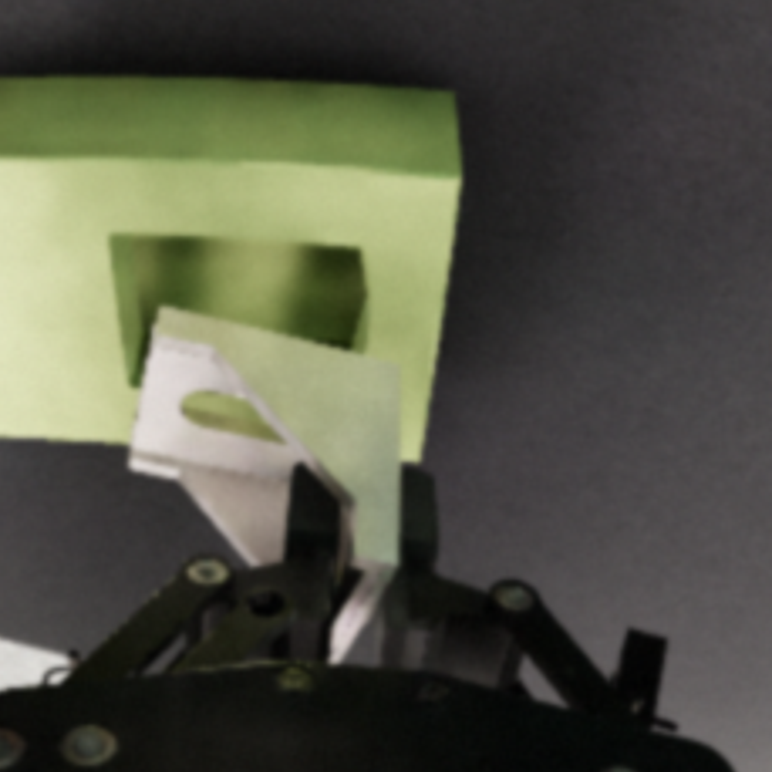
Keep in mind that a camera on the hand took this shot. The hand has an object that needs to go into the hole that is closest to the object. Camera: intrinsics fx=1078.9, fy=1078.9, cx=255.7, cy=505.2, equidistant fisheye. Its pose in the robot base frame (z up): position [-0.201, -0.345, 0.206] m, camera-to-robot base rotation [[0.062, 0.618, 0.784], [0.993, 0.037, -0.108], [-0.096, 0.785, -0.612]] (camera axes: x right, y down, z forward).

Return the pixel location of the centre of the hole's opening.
(242, 321)

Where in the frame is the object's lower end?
(263, 393)

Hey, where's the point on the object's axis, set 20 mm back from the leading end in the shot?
(251, 487)

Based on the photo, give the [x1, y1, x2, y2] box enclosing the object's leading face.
[156, 355, 371, 431]

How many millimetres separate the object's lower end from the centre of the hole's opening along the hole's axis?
9.6 mm

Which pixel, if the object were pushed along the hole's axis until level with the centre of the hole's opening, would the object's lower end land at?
(268, 354)

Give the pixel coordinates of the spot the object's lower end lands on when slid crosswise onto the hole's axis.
(235, 360)

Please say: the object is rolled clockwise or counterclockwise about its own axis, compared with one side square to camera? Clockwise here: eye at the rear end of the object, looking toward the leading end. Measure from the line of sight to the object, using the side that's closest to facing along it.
Clockwise

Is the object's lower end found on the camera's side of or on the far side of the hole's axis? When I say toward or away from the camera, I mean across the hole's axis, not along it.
Far side

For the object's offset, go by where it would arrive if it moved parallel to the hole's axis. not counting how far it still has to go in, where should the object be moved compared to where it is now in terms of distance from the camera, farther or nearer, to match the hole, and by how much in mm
nearer, 6.9 mm

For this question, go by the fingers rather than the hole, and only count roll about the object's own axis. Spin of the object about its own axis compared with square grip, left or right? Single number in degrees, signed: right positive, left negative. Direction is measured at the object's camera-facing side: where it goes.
12

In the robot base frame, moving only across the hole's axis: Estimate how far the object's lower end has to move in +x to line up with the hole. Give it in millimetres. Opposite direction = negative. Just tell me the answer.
-7.7

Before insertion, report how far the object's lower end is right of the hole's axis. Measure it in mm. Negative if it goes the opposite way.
5.3

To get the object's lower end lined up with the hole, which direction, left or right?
Left

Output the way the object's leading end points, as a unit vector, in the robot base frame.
[-0.02, 0.00, -1.00]

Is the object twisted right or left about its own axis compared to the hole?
Right

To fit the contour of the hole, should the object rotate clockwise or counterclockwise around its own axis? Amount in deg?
13° counterclockwise

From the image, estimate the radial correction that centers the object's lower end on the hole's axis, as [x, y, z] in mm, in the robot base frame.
[-7.7, -4.1, 0.0]

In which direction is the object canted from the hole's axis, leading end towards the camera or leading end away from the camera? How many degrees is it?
1° towards

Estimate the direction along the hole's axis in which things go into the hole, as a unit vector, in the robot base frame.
[0.00, 0.00, -1.00]
